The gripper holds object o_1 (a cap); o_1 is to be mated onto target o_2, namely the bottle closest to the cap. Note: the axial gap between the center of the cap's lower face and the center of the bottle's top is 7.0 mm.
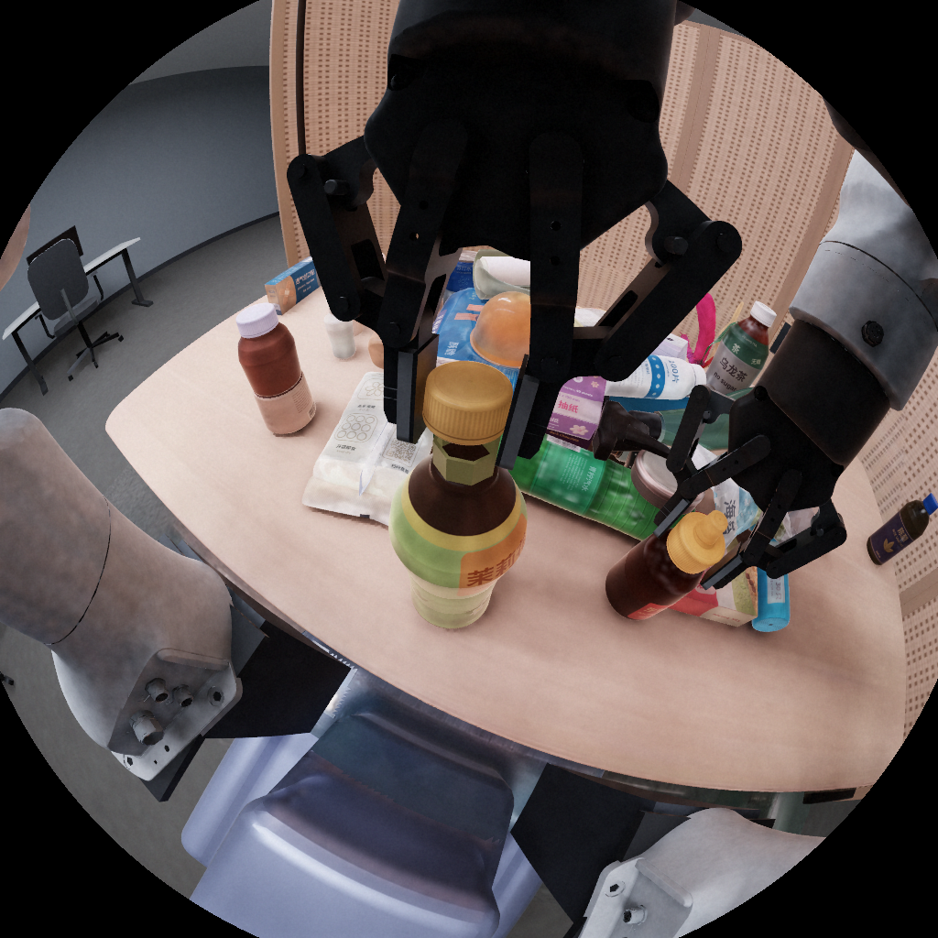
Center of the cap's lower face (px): (465, 417)
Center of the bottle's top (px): (467, 437)
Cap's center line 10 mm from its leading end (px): (468, 396)
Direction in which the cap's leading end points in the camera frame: [-0.11, 0.67, 0.74]
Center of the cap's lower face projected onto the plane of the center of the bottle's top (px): (463, 430)
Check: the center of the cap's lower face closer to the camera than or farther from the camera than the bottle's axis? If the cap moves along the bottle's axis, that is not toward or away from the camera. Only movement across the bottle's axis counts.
Farther
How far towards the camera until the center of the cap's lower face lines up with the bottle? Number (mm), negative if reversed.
+3.5
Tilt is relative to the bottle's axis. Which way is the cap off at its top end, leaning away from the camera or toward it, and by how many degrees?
Away from the camera, 4°
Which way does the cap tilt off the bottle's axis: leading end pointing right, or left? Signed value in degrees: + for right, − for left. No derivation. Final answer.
-2
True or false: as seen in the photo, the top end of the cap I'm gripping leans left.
False
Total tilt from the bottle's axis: 4°
